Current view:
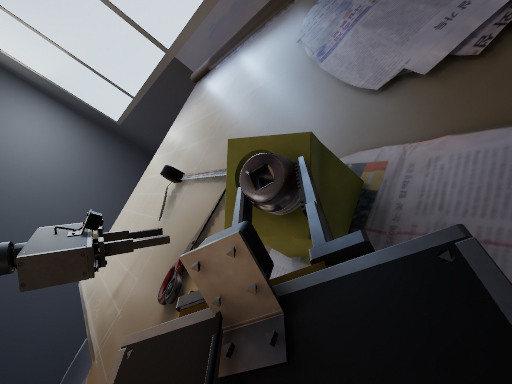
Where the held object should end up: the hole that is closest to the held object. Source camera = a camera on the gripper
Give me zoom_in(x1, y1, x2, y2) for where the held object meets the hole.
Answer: zoom_in(210, 100, 390, 280)
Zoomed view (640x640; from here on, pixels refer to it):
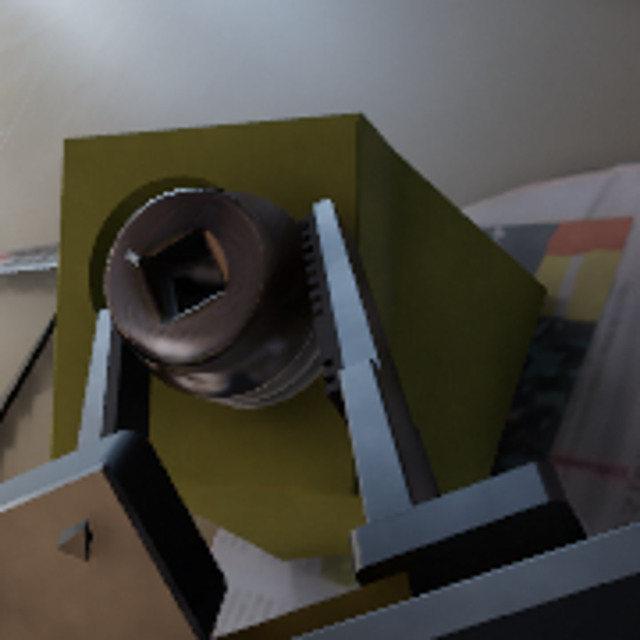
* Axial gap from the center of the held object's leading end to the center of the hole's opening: 0.25 cm
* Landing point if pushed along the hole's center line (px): (256, 312)

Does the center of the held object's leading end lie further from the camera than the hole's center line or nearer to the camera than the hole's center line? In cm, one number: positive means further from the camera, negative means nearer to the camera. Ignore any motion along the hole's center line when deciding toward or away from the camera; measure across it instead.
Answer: -2.25

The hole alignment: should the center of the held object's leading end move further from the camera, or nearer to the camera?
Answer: Further
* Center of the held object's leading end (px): (252, 311)

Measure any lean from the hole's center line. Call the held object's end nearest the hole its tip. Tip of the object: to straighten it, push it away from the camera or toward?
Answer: Away

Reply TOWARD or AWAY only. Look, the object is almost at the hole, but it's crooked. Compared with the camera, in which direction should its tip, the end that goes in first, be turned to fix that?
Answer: AWAY
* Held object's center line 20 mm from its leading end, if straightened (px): (220, 302)

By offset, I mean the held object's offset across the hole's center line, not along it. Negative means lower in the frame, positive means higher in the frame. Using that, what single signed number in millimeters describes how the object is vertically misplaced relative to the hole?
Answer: -3.4 mm

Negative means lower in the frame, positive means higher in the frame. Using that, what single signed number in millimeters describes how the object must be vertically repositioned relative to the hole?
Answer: +3.4 mm
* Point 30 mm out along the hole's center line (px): (115, 252)
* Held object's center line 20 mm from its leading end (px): (218, 293)
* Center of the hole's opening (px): (173, 271)
